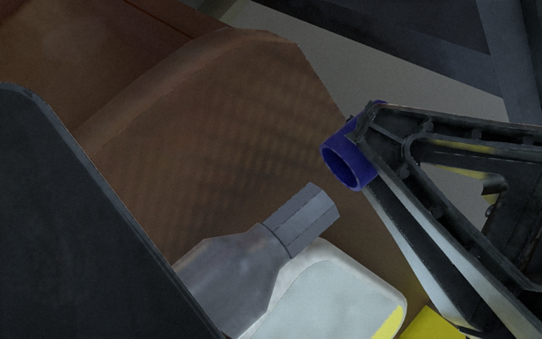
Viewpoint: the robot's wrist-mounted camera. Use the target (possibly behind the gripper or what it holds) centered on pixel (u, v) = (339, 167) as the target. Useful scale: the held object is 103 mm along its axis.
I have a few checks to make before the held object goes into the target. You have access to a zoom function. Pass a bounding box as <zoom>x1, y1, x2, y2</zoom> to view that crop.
<zoom>180, 79, 440, 339</zoom>
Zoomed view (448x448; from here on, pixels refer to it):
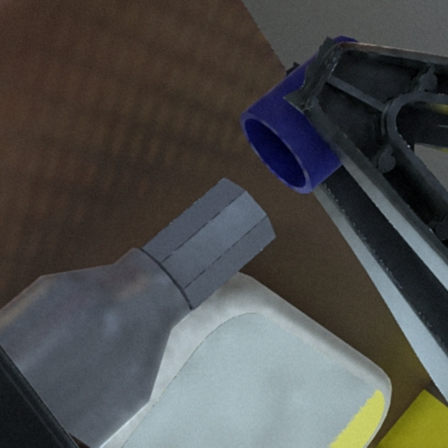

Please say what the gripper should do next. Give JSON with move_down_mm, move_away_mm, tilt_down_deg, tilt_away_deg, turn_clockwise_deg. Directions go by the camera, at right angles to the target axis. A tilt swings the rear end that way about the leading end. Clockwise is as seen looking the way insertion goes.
{"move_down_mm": -4.3, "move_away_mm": 3.3, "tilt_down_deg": -1, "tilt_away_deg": 4, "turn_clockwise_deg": 0}
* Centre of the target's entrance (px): (275, 153)
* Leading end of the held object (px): (246, 209)
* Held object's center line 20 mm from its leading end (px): (156, 288)
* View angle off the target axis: 73°
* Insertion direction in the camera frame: [0.76, -0.61, 0.20]
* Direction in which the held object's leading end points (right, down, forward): [0.74, -0.61, 0.28]
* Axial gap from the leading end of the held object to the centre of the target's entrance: 11.2 mm
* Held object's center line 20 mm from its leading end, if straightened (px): (153, 287)
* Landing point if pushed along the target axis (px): (295, 168)
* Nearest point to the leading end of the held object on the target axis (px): (226, 193)
